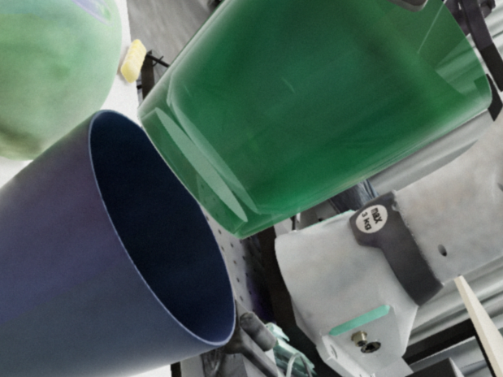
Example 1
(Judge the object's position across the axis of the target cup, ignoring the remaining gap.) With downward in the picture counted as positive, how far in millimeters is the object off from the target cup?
-10.0 mm
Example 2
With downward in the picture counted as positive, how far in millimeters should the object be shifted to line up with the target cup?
+10.0 mm
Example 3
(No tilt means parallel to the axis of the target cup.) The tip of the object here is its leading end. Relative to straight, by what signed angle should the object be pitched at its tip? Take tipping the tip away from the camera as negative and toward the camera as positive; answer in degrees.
-10°
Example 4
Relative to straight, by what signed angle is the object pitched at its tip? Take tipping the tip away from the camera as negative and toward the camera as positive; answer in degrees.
+10°
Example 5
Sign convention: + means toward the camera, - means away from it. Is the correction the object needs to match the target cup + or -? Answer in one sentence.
The correction is +.
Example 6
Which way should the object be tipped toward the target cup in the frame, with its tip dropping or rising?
rising
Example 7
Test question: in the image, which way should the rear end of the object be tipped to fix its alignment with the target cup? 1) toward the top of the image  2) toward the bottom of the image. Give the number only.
2
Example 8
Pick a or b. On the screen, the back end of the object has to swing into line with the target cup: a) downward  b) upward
a
